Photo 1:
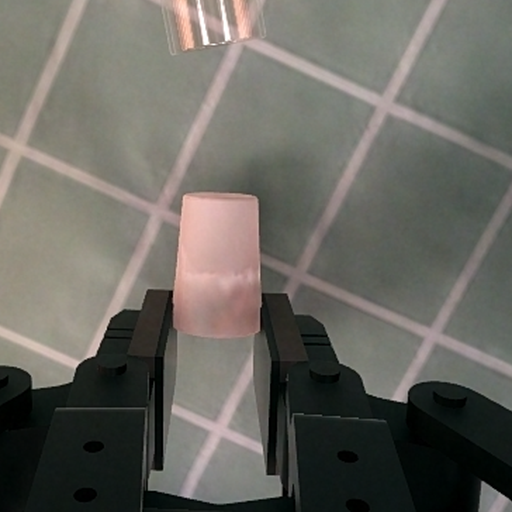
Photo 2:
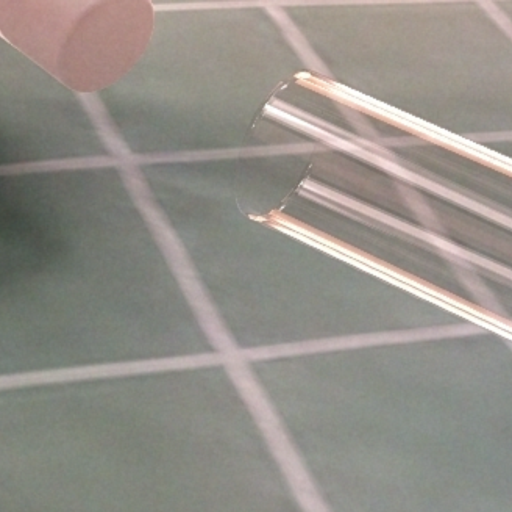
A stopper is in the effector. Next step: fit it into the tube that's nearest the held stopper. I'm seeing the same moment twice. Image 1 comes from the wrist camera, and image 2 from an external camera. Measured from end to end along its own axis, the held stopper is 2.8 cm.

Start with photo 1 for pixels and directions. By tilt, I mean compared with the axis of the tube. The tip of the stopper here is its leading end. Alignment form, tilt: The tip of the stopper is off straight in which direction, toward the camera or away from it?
The tip is off straight by 9° away from the camera.
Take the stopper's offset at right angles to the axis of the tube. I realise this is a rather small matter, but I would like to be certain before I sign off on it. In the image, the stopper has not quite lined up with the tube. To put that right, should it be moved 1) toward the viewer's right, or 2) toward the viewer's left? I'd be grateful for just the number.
1
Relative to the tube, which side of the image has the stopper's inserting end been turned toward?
Right
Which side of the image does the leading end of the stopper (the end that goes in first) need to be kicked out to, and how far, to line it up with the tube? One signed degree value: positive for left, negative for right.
12°
